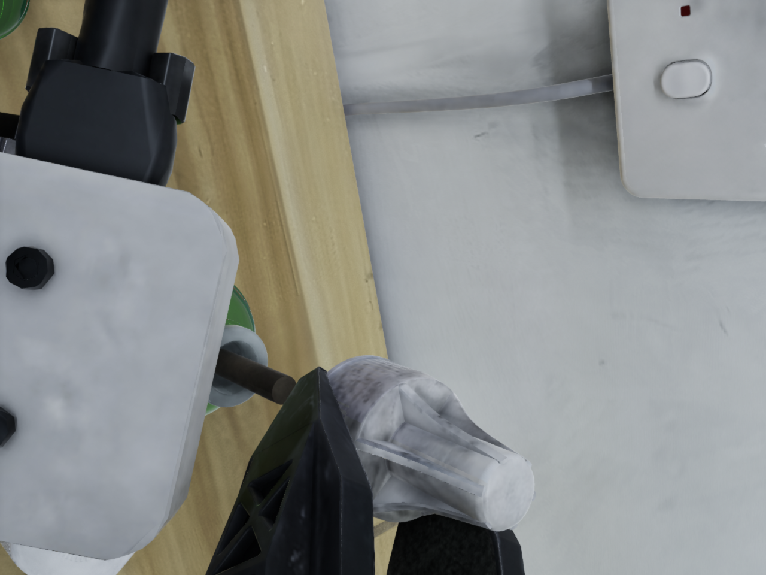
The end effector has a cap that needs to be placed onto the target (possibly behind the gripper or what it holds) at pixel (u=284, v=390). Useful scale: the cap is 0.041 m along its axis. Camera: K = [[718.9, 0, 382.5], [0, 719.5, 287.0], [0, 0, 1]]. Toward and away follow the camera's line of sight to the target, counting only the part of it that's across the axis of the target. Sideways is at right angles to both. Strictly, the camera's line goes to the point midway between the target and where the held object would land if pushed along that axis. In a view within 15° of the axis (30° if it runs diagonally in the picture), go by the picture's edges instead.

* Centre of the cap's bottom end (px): [359, 425]
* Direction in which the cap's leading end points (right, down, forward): [-0.58, -0.10, 0.81]
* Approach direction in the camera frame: [-0.67, -0.16, 0.73]
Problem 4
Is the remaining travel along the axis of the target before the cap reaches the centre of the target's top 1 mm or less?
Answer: No
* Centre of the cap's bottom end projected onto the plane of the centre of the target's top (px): [271, 384]
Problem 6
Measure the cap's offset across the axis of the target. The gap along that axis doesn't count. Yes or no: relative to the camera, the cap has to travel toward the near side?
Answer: No
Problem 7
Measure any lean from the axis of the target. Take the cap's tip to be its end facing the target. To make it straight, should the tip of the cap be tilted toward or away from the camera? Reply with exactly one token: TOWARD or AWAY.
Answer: TOWARD
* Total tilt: 7°
